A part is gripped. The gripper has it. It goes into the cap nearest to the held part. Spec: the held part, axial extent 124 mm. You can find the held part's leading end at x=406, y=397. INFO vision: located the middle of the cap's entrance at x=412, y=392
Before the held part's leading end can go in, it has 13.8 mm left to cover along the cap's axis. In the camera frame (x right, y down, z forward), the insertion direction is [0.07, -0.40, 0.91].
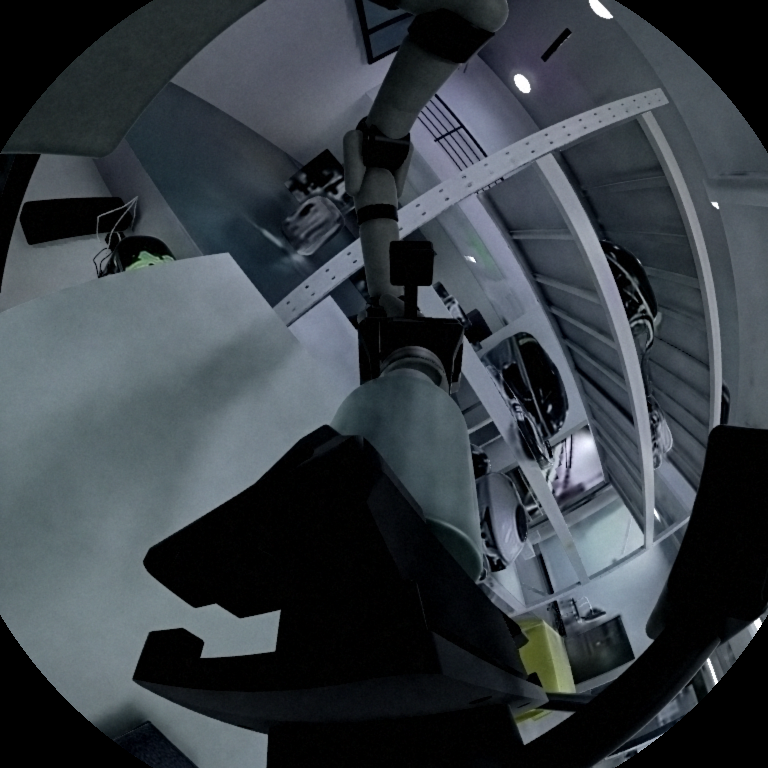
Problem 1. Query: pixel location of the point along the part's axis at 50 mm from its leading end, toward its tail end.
x=398, y=444
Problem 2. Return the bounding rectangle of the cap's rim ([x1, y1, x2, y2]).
[379, 360, 445, 421]
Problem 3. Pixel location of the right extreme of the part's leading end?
x=438, y=398
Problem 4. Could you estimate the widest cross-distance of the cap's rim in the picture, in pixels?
67 px
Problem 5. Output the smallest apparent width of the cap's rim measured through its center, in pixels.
60 px
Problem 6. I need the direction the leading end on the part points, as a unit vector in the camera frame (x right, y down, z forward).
[0.14, -0.44, 0.89]
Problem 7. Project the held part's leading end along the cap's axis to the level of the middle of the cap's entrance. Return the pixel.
x=406, y=389
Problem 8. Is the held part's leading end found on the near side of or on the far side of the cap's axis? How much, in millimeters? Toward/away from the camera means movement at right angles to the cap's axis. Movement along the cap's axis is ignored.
Near side, 2 mm
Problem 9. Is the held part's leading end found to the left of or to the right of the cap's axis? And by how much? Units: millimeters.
Left, 4 mm
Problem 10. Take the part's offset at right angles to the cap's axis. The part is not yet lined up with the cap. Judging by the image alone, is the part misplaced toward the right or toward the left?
Toward the left
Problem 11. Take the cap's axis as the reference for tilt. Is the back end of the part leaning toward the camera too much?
No
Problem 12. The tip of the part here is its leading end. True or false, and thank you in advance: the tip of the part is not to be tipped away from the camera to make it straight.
False
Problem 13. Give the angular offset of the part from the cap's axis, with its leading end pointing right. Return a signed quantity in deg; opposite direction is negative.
4
